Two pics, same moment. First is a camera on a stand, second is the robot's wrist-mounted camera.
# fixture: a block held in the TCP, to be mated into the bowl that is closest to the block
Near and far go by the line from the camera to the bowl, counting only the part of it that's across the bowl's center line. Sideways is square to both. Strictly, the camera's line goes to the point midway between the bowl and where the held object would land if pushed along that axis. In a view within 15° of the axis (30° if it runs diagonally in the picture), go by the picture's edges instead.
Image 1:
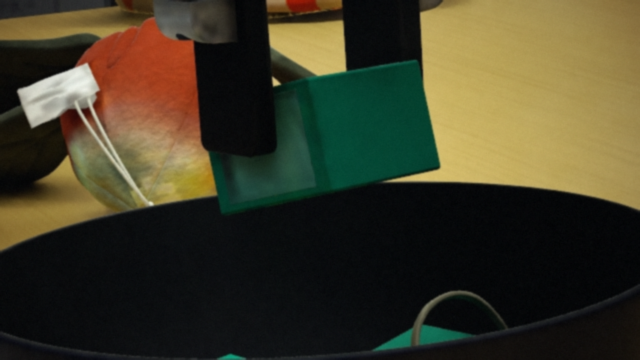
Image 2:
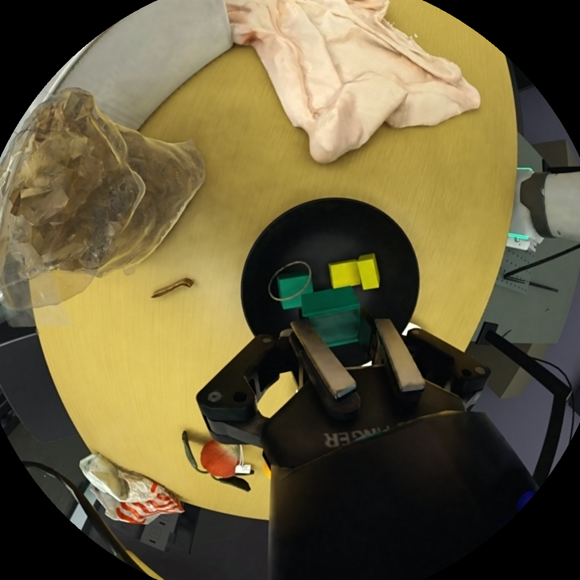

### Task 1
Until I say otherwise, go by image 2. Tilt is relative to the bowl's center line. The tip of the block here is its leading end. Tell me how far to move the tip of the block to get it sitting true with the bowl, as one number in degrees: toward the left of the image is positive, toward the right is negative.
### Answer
8°
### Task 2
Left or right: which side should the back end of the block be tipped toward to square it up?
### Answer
Right
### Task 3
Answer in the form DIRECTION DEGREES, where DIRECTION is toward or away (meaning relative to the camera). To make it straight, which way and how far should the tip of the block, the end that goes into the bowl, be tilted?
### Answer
away 12
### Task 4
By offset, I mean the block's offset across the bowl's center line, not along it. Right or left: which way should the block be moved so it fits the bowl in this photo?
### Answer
right
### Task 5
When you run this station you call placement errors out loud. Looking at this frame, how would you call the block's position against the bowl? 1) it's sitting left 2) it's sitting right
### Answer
1
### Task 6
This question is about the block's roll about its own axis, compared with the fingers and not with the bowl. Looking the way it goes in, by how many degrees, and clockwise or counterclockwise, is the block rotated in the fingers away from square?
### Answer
It's rotated 11° counterclockwise away from square.
